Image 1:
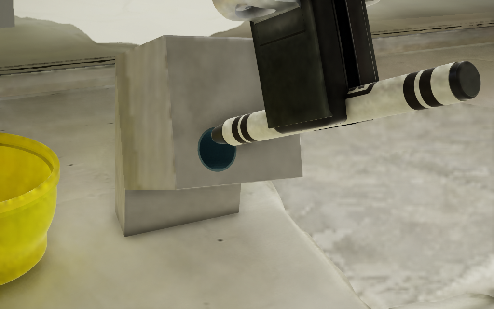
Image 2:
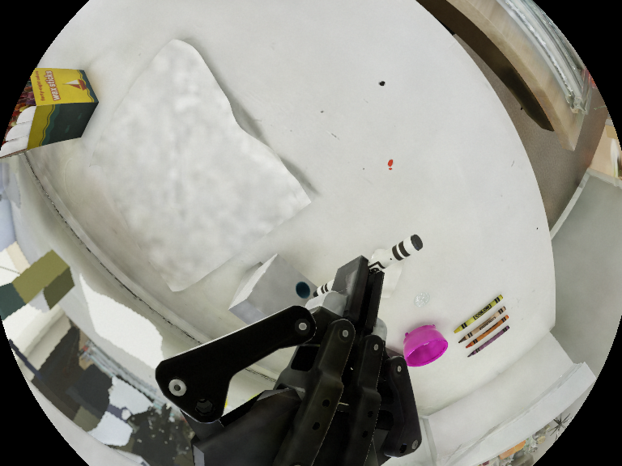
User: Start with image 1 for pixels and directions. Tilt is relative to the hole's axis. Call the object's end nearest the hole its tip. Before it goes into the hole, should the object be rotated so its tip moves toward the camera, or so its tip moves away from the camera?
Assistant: It should be rotated so its tip moves away from the camera.

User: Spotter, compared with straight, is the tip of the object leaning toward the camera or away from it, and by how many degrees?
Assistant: Toward the camera, 4.1°

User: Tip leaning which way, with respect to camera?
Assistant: Toward the camera.

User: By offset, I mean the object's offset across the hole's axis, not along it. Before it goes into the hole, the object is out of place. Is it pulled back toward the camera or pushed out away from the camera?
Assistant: Pulled back

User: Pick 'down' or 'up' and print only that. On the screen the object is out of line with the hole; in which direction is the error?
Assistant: up

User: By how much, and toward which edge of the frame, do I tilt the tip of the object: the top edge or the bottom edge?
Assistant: 2.9° toward the top edge

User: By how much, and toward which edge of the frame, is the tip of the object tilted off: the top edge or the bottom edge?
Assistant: 2.9° toward the bottom edge
